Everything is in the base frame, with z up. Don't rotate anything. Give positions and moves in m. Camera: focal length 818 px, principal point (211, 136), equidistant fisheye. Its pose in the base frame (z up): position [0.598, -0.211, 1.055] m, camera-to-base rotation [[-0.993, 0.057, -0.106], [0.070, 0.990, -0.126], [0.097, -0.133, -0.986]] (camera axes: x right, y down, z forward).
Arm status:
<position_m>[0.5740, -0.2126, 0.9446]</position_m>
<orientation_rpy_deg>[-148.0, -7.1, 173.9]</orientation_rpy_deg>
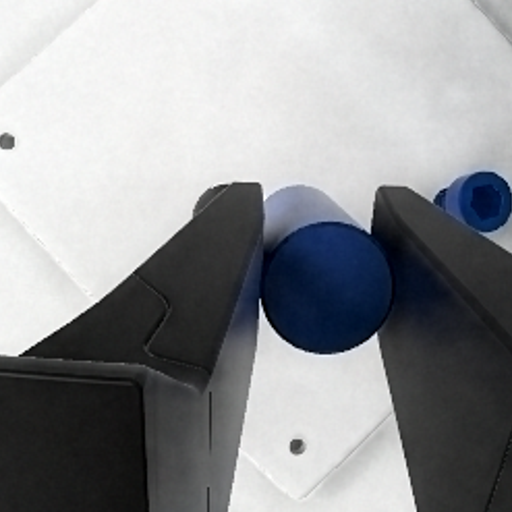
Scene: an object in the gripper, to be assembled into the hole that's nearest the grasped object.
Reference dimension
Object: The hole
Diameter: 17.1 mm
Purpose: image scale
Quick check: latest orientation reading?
[-148.0, -7.1, 173.9]
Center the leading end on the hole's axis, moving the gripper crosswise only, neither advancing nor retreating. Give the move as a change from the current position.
[0.0075, -0.0031, 0.0000]
